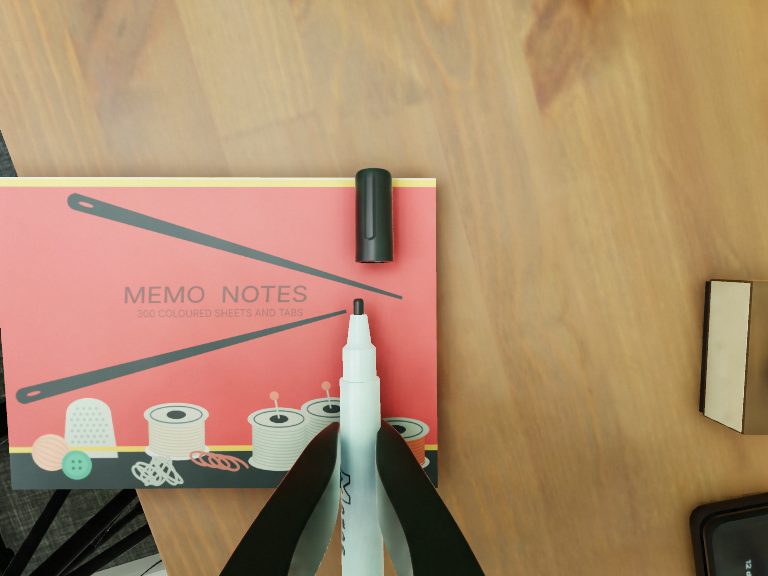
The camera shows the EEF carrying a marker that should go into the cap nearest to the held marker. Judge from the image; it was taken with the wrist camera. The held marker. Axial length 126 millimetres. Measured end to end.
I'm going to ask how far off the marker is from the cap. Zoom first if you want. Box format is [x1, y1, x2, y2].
[280, 220, 440, 380]
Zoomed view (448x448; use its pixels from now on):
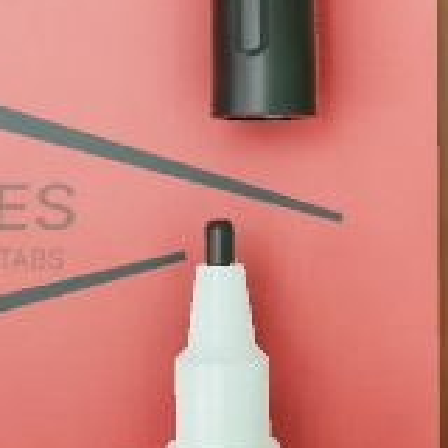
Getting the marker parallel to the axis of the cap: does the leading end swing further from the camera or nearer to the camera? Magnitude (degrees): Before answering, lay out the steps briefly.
If it were straight, the marker would be seen about 93° from end-on
It's seen about 90° from end-on
Its rear end leans 93 - 90 = 3° nearer to the camera, so its leading end points further from the camera
Answer: nearer, 3°
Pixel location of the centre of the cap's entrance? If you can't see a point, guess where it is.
(264, 118)
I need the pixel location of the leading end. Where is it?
(219, 219)
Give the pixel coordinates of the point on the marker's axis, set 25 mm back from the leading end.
(222, 411)
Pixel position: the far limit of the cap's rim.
(263, 120)
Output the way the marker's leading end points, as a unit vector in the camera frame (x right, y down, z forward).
[-0.02, -1.00, 0.03]
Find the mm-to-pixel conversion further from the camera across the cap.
0.4
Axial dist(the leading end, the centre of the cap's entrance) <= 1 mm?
no
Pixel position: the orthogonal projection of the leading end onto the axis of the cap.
(265, 216)
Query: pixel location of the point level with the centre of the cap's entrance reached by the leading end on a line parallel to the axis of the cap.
(218, 115)
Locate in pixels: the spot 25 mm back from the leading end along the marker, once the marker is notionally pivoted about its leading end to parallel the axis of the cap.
(221, 409)
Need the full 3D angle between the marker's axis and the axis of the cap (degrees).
3°
